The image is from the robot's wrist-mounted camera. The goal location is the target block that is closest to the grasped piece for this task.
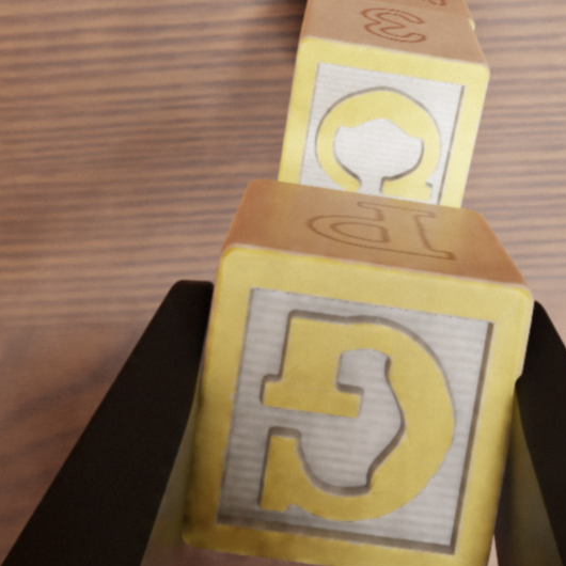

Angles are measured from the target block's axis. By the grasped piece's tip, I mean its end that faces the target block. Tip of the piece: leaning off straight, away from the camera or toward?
Away
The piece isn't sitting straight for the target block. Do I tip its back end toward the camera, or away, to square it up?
Away
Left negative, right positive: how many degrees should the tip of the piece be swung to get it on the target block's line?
2°
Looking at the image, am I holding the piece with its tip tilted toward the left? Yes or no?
Yes
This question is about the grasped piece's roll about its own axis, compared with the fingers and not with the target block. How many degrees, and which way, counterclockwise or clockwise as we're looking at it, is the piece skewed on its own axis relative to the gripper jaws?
5 degrees clockwise
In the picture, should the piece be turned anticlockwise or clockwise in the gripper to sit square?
anticlockwise
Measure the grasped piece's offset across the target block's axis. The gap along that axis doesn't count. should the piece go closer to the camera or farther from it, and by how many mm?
closer to the camera, 8.8 mm
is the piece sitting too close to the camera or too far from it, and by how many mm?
too far from the camera, 8.8 mm
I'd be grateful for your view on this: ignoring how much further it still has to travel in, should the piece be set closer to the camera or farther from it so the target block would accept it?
closer
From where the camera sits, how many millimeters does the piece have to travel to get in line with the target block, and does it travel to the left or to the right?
4.6 mm, to the right
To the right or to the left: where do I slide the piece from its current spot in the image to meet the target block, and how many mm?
To the right, 4.6 mm
